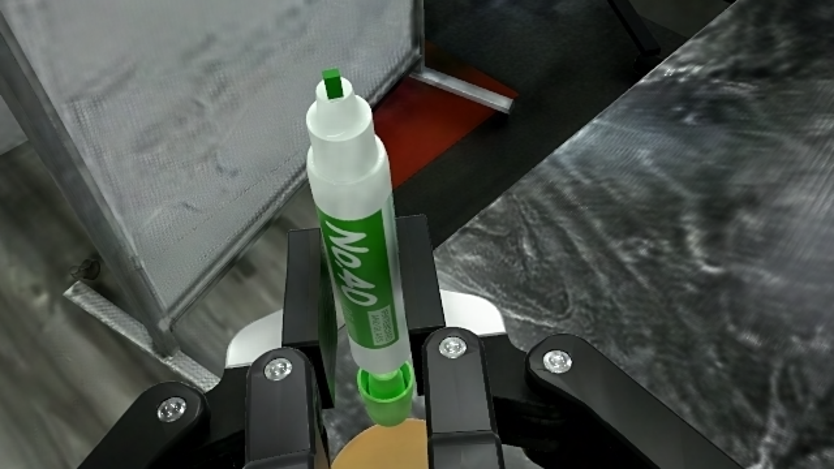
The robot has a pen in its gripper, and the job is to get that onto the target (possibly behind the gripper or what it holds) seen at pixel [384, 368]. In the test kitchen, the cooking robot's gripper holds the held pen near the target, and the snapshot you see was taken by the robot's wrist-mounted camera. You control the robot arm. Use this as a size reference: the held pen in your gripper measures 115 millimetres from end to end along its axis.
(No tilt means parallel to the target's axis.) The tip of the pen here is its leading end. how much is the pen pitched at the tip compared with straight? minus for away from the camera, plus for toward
-5°

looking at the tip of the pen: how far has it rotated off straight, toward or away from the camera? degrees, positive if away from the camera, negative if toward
+5°

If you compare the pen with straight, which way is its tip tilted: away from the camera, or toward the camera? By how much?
Away from the camera, 5 degrees
